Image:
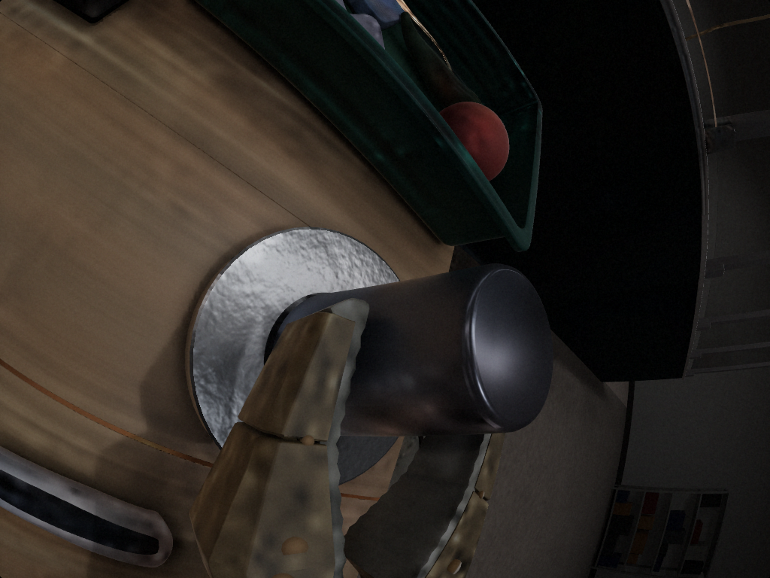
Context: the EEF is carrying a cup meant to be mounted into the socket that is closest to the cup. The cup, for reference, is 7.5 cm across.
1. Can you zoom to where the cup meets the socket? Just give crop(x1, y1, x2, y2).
crop(150, 188, 540, 578)
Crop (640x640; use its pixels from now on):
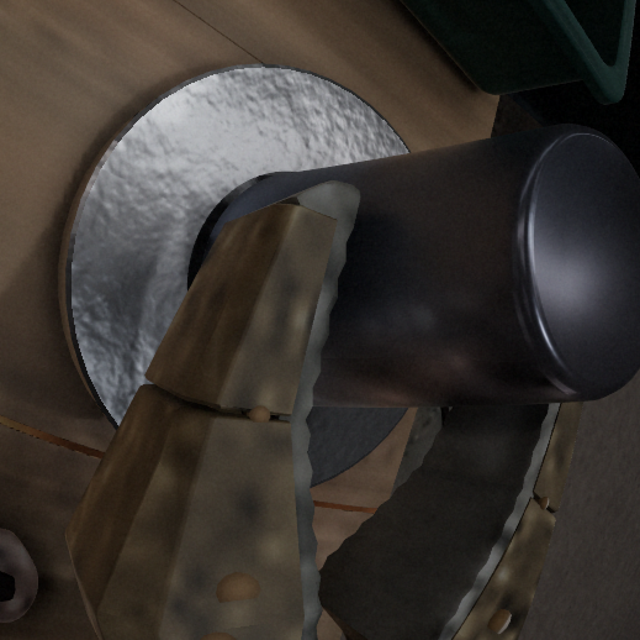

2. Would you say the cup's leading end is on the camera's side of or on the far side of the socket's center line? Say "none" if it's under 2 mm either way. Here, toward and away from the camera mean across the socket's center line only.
none

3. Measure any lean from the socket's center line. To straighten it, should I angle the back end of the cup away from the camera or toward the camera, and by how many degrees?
Away from the camera, 5 degrees

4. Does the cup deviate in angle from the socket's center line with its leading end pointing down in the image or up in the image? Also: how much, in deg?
down, 5°

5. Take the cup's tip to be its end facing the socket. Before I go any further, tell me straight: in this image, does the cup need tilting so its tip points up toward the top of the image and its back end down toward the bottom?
Yes

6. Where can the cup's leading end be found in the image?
[312, 288]

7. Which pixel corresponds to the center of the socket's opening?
[294, 285]

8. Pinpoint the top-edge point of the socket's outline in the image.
[308, 173]

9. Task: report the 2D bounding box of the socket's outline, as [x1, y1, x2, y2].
[187, 171, 381, 397]

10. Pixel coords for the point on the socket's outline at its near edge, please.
[188, 270]

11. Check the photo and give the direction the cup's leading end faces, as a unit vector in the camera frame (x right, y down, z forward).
[-0.60, 0.22, 0.77]

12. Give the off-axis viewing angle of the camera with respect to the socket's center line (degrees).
32°

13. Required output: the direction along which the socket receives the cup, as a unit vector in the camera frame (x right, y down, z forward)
[-0.66, 0.11, 0.74]

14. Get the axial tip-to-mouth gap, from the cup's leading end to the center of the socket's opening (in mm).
10.9 mm

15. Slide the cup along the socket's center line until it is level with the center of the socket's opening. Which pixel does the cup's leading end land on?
[294, 286]

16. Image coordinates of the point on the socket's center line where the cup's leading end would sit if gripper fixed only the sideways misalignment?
[313, 287]

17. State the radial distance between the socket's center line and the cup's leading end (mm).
0.3 mm
